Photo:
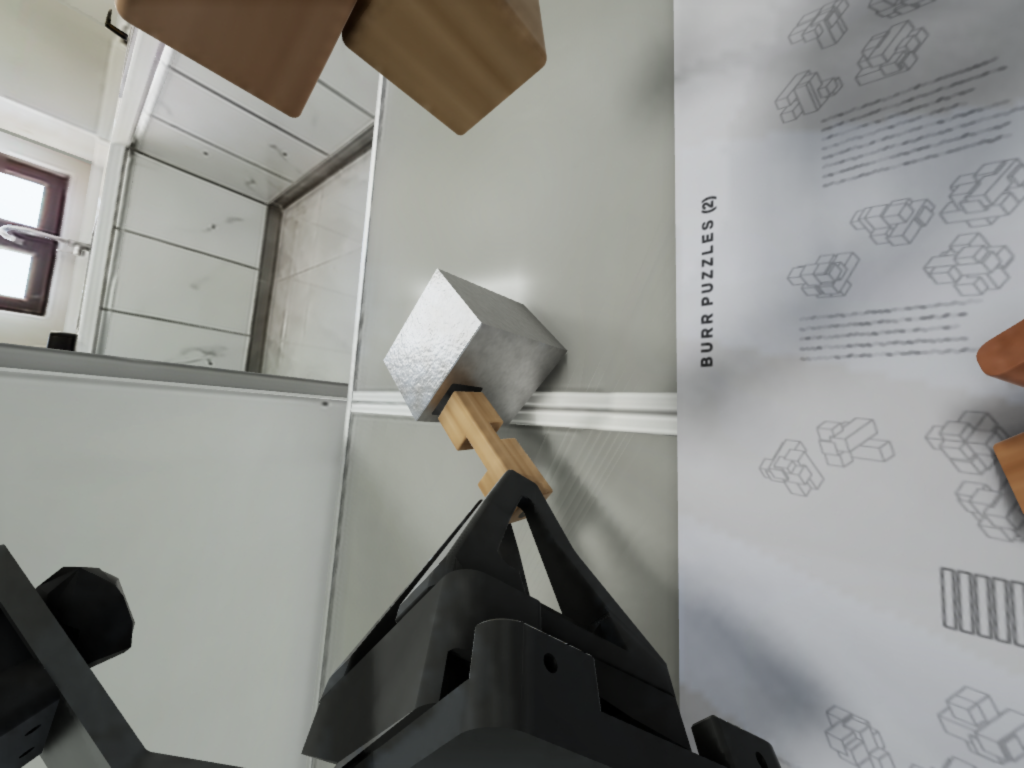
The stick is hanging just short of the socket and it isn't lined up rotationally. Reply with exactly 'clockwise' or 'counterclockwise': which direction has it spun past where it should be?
counterclockwise
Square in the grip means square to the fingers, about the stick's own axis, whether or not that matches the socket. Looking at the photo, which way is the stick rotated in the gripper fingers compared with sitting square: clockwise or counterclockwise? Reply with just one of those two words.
counterclockwise
